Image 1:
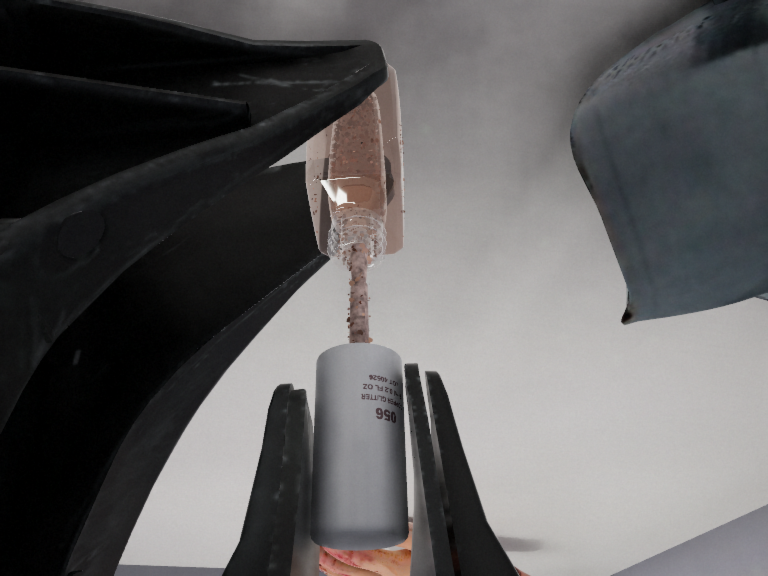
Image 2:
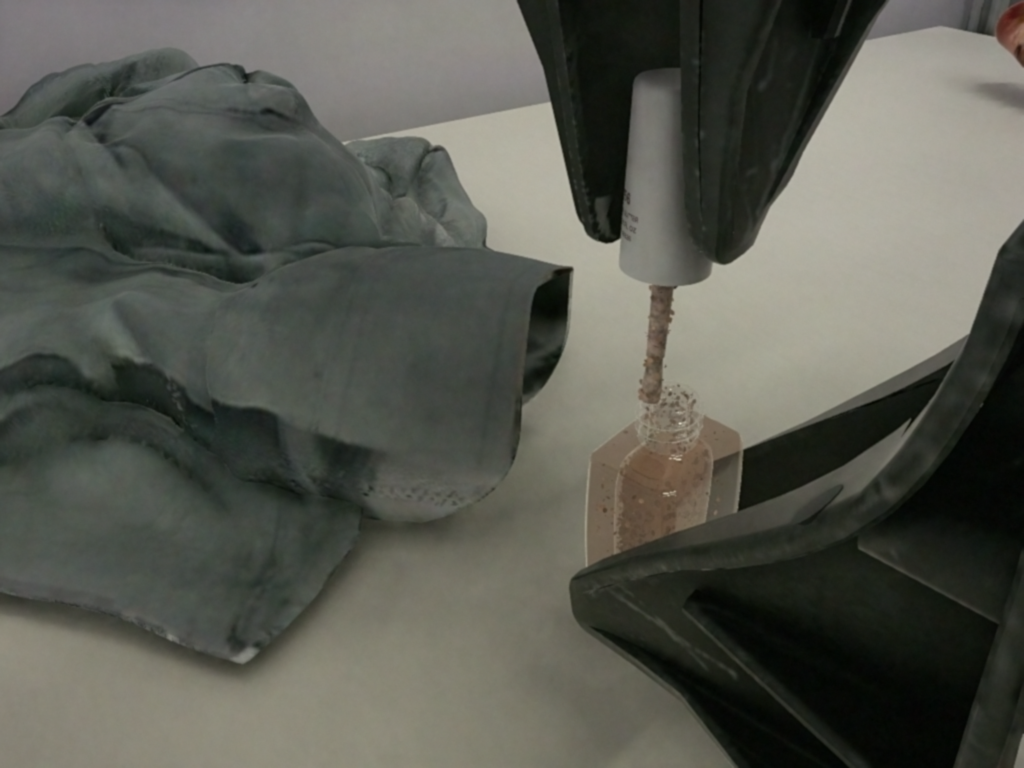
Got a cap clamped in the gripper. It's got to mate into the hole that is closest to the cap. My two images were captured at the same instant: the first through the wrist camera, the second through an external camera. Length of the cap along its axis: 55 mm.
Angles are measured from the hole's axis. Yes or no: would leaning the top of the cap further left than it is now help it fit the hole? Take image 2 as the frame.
yes
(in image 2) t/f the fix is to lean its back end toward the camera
true
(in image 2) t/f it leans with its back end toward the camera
false
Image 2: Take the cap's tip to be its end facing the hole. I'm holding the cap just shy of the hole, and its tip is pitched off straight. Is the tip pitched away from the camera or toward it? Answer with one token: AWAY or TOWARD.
TOWARD
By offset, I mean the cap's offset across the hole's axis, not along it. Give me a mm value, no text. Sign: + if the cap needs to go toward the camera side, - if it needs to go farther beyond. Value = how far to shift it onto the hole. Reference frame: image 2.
-4.0
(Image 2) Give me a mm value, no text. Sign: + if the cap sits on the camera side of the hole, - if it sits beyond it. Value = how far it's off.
4.0
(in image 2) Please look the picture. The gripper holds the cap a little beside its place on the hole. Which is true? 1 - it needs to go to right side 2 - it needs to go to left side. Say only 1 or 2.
1
